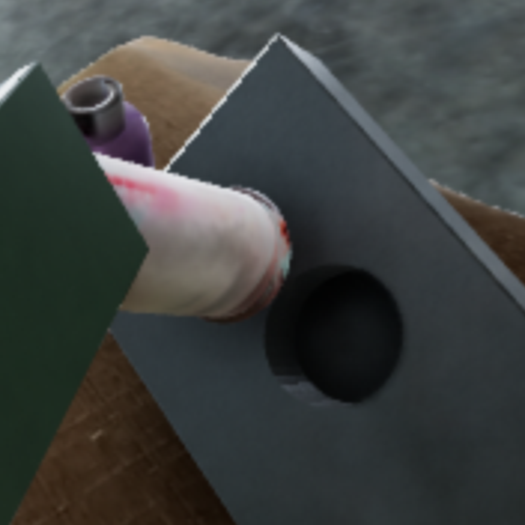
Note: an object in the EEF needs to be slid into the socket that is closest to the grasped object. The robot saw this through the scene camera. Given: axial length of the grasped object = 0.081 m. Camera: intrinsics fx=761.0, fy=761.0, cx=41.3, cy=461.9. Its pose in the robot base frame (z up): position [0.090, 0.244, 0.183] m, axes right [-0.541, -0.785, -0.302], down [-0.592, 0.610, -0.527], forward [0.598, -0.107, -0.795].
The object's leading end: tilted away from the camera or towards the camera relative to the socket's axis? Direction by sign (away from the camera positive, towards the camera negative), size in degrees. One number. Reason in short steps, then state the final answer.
Leading end at (230, 257)
20 mm back along its center line: (168, 244)
If it were straight, that would be at (168, 246)
The difference has a component of 0.3 px towards the camera
At about 5.18 px/mm, that's 0.3 / 5.18 = 0.1 mm
Its back end leans asin(0.1 / 20) = 0° that way
Answer: 0
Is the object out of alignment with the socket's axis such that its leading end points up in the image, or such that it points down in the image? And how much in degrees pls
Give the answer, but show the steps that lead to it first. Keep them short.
Leading end at (230, 257)
20 mm back along its center line: (168, 244)
If it were straight, that would be at (168, 246)
The difference has a component of 2.5 px up in the image
At about 6.49 px/mm, that's 2.5 / 6.49 = 0.4 mm
Its back end leans asin(0.4 / 20) = 1° that way, so its leading end points down in the image
Answer: 1° down
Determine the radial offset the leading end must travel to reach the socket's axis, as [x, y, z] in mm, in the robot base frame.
[-19.3, 2.1, -5.3]
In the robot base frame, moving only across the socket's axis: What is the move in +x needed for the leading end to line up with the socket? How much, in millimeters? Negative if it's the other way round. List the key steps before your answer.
Move down in the image ≈ 12.1 mm, along [-0.37, 0.64, -0.67]
Move away from the camera ≈ -16.0 mm, along [0.92, 0.36, -0.17]
x: 12.1 × -0.37 + -16.0 × 0.92 = -19.2 mm
Answer: -19.2
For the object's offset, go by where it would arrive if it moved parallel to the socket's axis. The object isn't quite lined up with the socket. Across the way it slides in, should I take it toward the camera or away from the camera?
toward
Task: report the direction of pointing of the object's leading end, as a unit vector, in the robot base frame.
[0.12, -0.67, -0.74]
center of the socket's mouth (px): (329, 336)
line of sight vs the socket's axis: 23°
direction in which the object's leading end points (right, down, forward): [0.68, -0.09, 0.73]
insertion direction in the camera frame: [0.68, -0.11, 0.72]
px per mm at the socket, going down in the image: 5.7
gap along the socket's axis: 11.0 mm
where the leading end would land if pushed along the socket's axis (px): (259, 262)
